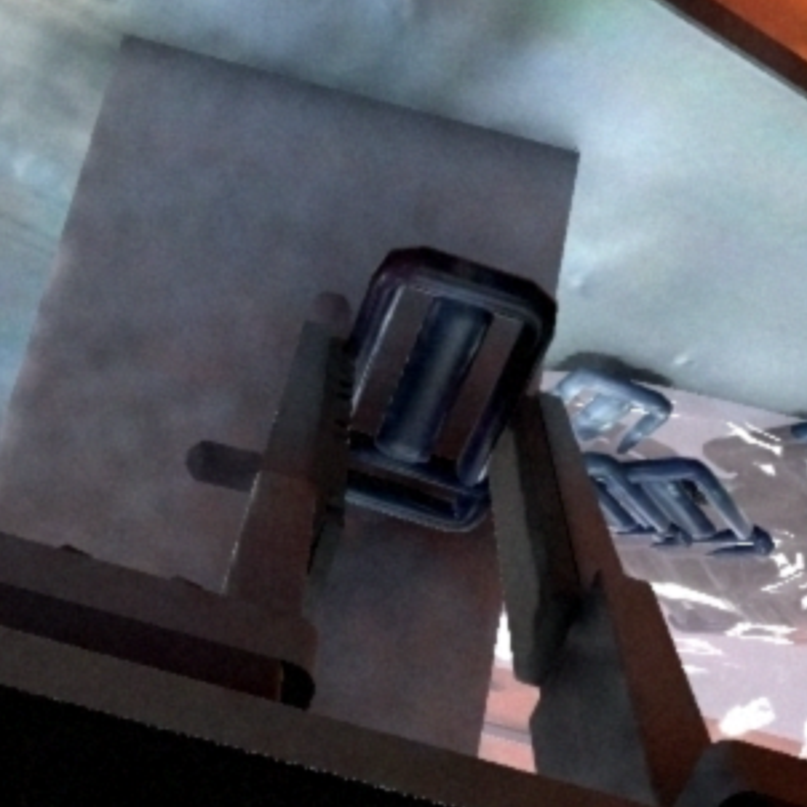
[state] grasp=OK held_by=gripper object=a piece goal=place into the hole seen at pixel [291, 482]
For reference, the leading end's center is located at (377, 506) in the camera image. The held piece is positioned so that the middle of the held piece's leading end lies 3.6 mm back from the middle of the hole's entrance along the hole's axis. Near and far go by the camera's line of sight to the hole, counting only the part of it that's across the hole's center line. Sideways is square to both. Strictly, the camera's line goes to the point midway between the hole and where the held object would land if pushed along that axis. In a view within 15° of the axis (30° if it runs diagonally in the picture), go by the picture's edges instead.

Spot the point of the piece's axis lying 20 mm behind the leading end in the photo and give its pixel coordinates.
(419, 406)

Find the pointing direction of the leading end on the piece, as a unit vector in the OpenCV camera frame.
[-0.26, 0.65, 0.71]

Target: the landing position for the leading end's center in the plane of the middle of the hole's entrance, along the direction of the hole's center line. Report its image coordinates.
(372, 514)

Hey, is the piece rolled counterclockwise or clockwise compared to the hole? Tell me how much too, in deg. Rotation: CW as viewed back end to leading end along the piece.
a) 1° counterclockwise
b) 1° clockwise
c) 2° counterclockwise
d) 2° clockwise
d

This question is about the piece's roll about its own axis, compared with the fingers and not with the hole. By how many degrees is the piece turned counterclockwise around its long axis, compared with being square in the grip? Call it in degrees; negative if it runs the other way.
-1

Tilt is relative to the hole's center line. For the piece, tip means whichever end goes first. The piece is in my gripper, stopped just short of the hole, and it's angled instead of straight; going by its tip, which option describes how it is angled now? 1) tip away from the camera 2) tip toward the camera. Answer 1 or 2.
2
